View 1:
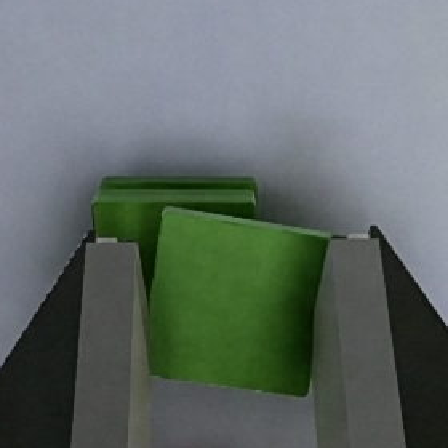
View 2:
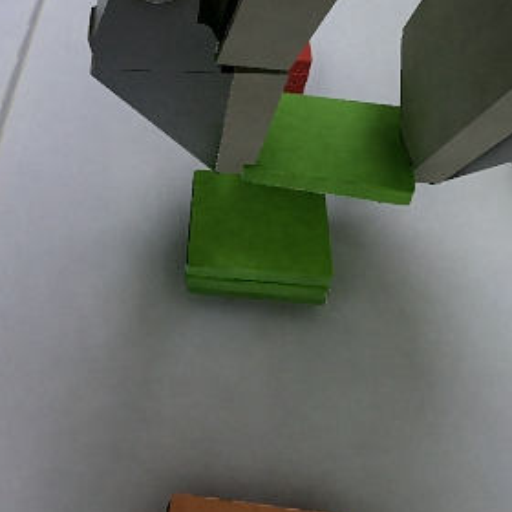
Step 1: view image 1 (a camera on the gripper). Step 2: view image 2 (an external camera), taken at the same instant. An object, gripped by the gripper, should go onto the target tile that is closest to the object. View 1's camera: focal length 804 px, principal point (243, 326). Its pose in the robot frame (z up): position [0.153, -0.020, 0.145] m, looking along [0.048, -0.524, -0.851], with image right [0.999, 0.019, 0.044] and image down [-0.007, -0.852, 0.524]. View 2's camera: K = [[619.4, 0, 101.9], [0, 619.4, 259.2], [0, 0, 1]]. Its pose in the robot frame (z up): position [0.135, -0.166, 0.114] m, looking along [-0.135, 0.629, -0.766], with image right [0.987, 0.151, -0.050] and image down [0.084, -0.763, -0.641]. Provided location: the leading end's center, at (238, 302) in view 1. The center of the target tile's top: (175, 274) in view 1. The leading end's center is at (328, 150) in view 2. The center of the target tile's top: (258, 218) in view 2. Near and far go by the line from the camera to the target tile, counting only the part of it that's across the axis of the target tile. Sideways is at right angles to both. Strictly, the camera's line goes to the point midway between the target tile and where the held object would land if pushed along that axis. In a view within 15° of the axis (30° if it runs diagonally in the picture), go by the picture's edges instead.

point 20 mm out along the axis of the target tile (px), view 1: (172, 340)
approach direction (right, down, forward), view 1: [-0.04, -0.52, 0.85]
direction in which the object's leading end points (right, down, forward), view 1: [-0.04, -0.43, 0.90]
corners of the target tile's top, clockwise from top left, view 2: (193, 167), (324, 176), (335, 277), (184, 265)
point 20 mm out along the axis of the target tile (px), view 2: (276, 133)
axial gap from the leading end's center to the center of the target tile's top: 15 mm
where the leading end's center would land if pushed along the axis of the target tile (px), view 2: (310, 210)
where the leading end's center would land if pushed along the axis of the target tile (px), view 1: (234, 257)
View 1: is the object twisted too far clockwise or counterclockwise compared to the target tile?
clockwise
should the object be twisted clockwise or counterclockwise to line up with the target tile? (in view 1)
counterclockwise
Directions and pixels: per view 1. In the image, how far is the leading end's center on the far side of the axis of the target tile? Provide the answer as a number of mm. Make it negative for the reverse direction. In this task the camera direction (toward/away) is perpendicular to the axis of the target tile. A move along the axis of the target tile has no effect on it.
-3
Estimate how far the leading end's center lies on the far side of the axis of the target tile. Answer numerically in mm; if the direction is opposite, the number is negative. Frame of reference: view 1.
-3
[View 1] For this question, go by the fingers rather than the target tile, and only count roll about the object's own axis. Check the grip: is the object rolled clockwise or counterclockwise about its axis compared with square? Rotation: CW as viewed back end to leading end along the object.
clockwise
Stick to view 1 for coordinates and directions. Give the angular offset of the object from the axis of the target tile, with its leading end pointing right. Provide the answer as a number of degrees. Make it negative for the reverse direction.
1
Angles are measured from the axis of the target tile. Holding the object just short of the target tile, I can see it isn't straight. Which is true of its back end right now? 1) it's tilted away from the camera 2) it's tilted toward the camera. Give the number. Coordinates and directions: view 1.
2
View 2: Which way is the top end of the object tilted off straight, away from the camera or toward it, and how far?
Away from the camera, 6 degrees
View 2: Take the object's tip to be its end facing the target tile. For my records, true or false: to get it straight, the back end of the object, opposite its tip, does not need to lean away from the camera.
True
